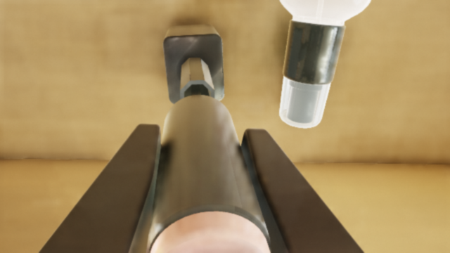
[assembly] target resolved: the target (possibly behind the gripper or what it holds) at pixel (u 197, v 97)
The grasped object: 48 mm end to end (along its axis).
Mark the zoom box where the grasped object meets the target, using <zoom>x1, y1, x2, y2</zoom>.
<zoom>110, 0, 340, 230</zoom>
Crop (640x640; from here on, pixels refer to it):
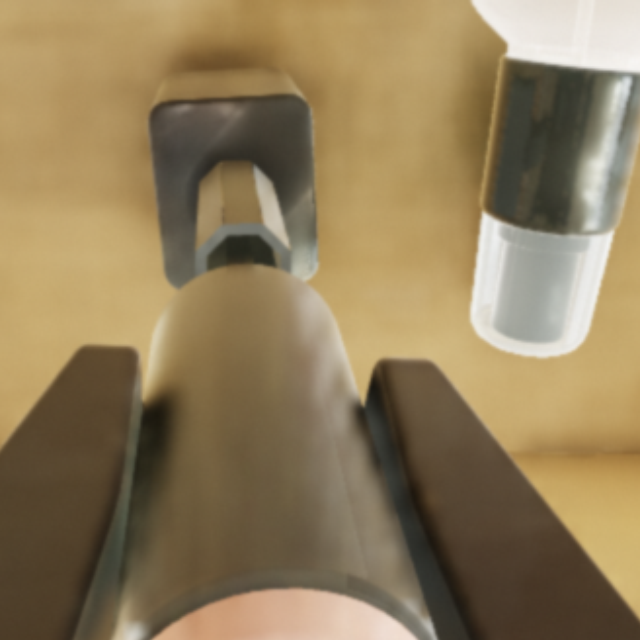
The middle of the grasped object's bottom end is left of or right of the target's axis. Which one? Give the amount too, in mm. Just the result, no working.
0.5 mm left
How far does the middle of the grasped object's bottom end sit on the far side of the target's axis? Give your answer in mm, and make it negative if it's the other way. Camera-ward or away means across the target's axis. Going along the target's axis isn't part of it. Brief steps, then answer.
Leading end at [247, 355], target at [243, 270]
Gap along the axis ≈ 34.2 mm
Pushed straight on, it lands at [237, 246]
Its miss has a component of 24.4 px closer to the camera
Scale that way ≈ 7.67 px/mm
Offset = 24.4 / 7.67 = 3.2 mm
So: -3.2
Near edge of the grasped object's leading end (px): [238, 264]
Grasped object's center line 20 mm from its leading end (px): [256, 468]
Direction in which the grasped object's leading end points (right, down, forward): [-0.11, -0.39, 0.91]
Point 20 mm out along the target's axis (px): [249, 329]
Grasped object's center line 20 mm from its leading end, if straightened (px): [257, 467]
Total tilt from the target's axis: 0 degrees
